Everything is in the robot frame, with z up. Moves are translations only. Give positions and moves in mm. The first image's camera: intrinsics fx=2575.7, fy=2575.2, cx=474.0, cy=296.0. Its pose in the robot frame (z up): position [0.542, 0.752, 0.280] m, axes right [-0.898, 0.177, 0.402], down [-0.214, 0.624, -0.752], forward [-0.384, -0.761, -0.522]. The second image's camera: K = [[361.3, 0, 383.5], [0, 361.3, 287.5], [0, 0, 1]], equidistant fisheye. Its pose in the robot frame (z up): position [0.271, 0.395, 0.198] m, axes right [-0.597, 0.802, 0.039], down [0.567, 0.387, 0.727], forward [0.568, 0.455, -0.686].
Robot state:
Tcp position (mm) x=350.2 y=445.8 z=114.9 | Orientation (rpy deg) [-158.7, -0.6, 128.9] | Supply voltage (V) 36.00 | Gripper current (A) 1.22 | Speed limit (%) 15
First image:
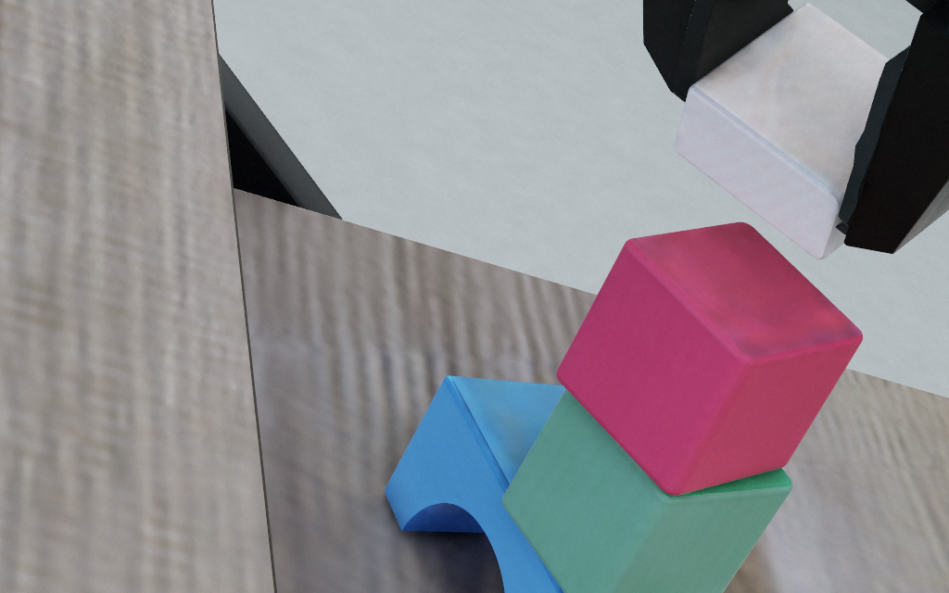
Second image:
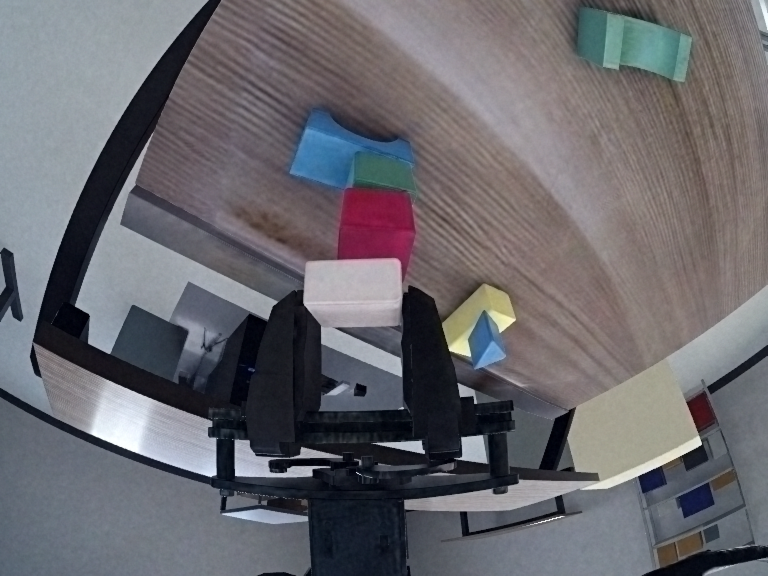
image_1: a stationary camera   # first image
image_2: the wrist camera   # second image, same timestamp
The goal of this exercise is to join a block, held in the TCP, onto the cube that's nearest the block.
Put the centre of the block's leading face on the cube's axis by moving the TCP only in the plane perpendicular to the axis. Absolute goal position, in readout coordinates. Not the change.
x=353.4 y=455.9 z=114.9
